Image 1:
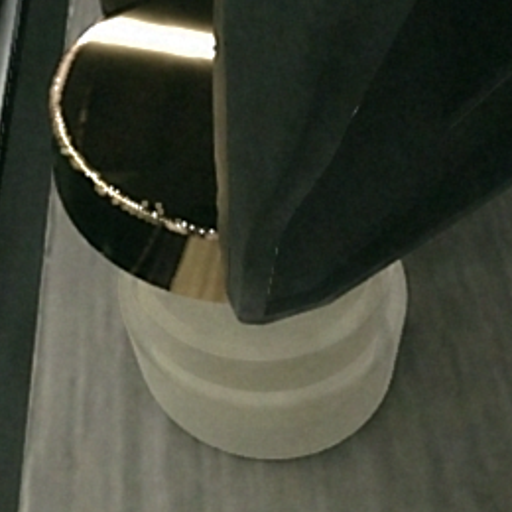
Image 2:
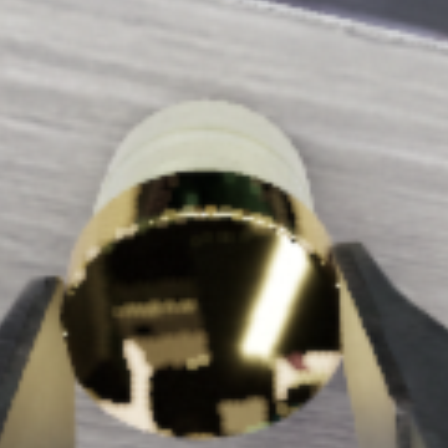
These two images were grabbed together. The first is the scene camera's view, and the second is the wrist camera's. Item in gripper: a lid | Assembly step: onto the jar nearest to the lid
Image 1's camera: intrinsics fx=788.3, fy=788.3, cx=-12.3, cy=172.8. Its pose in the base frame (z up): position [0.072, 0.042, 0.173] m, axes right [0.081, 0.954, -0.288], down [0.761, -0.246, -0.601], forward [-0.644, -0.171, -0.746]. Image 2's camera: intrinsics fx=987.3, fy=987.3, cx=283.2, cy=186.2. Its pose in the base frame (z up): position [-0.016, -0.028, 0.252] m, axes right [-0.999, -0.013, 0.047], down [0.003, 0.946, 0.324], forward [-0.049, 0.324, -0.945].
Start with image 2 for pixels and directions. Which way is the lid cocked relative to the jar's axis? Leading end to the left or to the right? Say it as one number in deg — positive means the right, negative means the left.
-3
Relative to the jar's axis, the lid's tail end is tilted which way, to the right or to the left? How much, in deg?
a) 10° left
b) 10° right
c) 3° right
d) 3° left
c
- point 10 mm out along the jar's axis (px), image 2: [201, 275]
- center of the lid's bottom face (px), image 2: [204, 286]
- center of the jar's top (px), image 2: [202, 257]
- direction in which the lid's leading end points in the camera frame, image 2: [-0.08, -0.50, 0.86]
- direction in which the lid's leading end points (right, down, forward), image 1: [0.10, 0.67, 0.74]
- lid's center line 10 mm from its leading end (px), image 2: [205, 317]
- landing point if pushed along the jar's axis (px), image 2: [207, 243]
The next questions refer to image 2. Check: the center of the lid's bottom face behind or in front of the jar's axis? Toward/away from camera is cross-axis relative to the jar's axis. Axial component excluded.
in front
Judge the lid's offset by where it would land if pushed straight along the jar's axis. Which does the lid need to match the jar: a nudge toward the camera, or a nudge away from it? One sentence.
It needs a nudge away from the camera.
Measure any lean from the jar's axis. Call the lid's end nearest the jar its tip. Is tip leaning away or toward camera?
toward
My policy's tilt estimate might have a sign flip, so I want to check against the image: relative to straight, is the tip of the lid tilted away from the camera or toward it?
The tip is tilted toward the camera.
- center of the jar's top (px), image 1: [251, 239]
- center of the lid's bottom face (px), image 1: [221, 161]
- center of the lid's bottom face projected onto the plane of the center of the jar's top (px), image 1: [230, 238]
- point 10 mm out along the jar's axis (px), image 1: [248, 208]
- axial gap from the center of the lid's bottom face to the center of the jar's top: 23.5 mm
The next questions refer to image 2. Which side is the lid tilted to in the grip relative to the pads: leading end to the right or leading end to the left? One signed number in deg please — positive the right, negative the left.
1
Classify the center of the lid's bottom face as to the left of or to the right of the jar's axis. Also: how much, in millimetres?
right, 0.9 mm
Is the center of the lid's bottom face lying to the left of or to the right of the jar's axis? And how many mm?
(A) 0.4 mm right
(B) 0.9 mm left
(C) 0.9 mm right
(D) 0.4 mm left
C
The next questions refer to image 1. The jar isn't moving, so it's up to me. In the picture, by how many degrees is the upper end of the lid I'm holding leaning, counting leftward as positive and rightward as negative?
-11°
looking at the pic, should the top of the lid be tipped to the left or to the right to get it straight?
left
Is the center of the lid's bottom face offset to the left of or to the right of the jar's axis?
left
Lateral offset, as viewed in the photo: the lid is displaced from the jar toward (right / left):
Left
